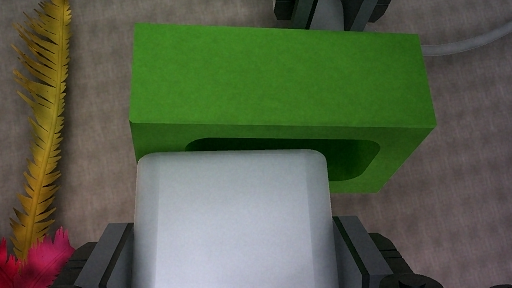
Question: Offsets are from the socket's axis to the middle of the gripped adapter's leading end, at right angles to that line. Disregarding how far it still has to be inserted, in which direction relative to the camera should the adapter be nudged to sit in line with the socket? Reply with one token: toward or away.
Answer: toward

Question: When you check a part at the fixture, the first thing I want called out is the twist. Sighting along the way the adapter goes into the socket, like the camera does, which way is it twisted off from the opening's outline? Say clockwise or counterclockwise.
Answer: counterclockwise

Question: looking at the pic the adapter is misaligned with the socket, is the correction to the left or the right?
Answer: to the right

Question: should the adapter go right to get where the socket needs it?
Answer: yes
